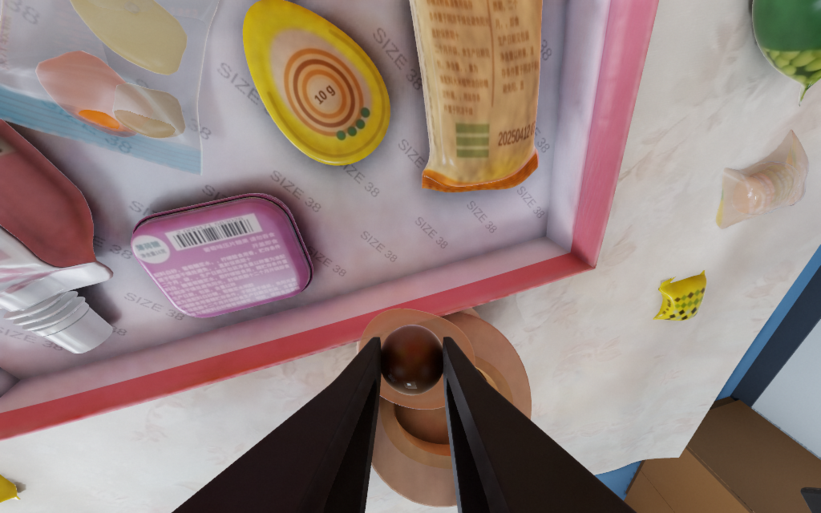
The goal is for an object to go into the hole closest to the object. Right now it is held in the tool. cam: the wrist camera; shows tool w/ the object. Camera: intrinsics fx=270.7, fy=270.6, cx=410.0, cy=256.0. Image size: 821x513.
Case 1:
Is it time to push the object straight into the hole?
No. Tilt the object's tail end 11° right and 6° down in the image, pivoting on its leading end. Move the object 17.5 mm right and 23.6 mm down in the image. Then guide it straight in.
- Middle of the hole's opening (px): [449, 403]
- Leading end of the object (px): [416, 354]
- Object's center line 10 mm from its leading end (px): [416, 356]
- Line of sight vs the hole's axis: 25°
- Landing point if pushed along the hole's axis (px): [412, 350]
